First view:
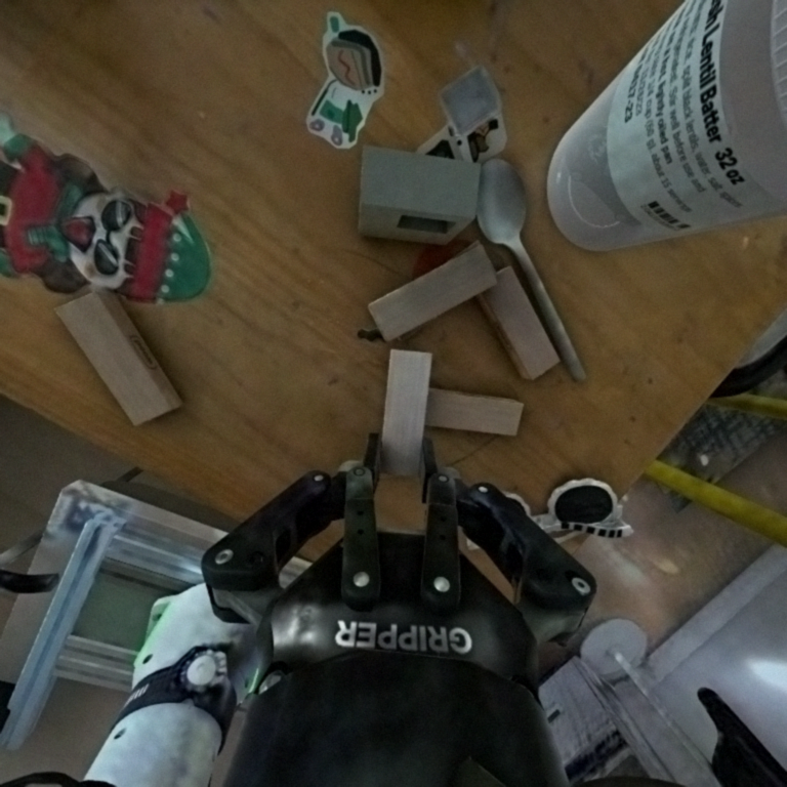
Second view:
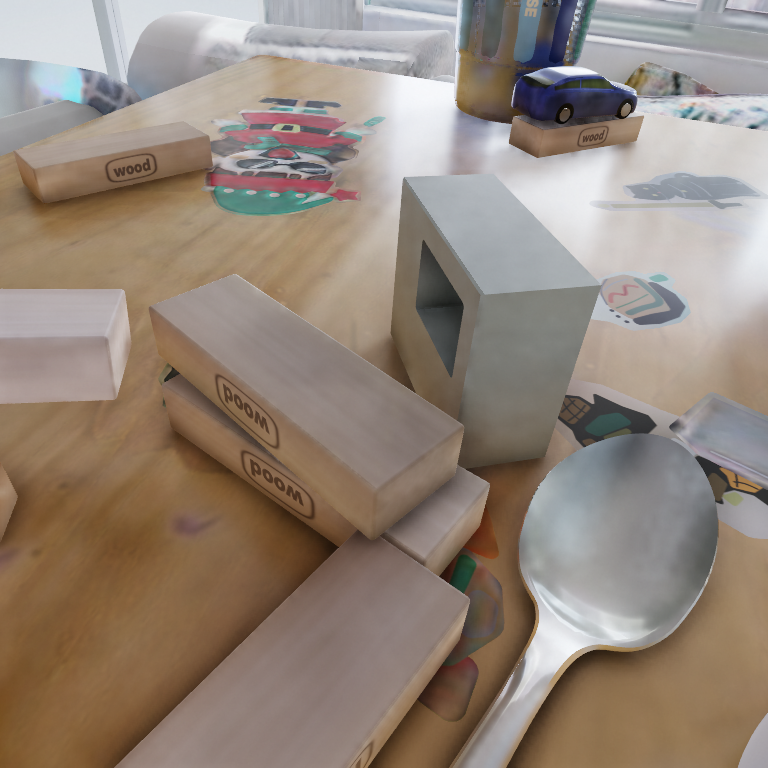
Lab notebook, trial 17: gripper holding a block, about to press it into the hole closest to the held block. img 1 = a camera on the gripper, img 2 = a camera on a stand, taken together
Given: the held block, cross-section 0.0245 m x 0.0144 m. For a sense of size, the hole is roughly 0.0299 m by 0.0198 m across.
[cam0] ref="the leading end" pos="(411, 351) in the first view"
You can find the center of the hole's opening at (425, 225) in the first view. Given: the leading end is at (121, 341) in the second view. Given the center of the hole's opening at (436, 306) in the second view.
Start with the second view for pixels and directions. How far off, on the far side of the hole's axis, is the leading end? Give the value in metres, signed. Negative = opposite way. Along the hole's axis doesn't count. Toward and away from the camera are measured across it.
0.003
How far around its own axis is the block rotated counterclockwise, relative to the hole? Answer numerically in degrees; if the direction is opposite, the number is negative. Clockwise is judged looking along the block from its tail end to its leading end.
9
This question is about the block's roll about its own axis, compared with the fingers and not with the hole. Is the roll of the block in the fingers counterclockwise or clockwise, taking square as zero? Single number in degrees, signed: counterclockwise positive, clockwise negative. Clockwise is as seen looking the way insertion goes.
0
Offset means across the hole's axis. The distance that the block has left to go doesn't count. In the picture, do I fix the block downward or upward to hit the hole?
Fix it upward in the picture.
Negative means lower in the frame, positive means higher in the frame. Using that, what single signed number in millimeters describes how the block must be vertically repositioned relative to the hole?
+2 mm
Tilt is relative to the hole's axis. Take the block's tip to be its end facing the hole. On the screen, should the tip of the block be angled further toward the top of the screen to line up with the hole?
Yes
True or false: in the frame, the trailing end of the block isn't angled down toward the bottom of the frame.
True
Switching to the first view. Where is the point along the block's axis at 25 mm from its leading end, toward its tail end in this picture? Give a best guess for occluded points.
(406, 392)
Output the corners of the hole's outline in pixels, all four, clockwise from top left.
(401, 214), (457, 222), (446, 233), (396, 227)
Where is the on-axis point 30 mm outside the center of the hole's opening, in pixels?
(420, 282)
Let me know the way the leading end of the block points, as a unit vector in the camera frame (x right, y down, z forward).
[0.10, -0.99, -0.12]
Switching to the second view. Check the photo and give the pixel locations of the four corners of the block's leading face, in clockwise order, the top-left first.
(125, 288), (132, 345), (117, 401), (107, 337)
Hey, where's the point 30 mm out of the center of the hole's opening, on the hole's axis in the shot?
(308, 317)
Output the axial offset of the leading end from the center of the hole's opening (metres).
0.070
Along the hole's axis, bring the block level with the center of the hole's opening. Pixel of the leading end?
(433, 314)
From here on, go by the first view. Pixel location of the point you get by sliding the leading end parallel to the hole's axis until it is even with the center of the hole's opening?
(421, 226)
